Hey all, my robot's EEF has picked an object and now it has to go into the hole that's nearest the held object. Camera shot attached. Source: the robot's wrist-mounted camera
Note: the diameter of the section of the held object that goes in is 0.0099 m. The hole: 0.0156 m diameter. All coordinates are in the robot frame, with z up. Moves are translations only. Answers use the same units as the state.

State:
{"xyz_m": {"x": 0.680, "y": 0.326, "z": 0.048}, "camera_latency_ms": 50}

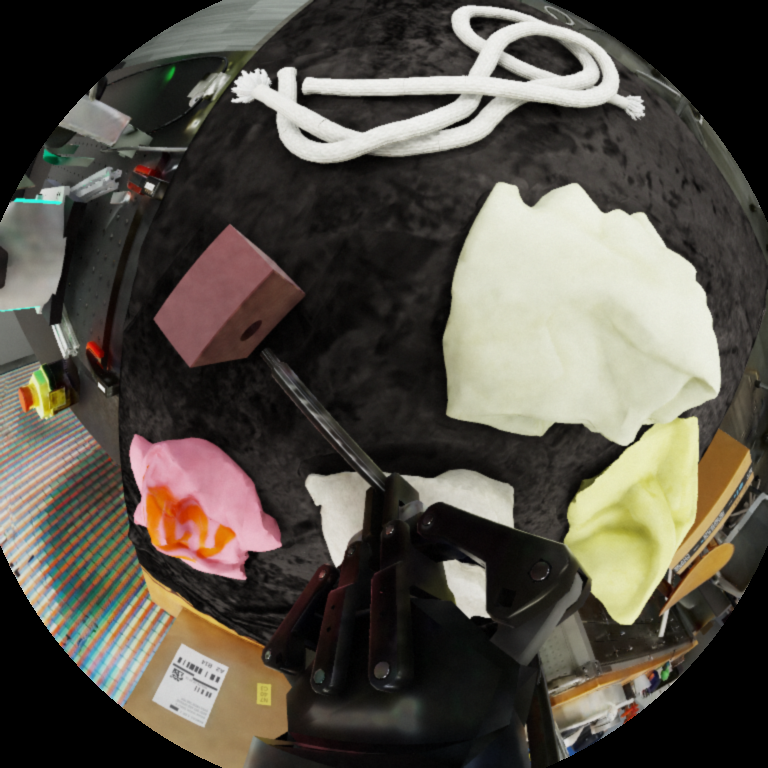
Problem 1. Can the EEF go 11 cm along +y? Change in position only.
{"x": 0.000, "y": 0.110, "z": 0.000}
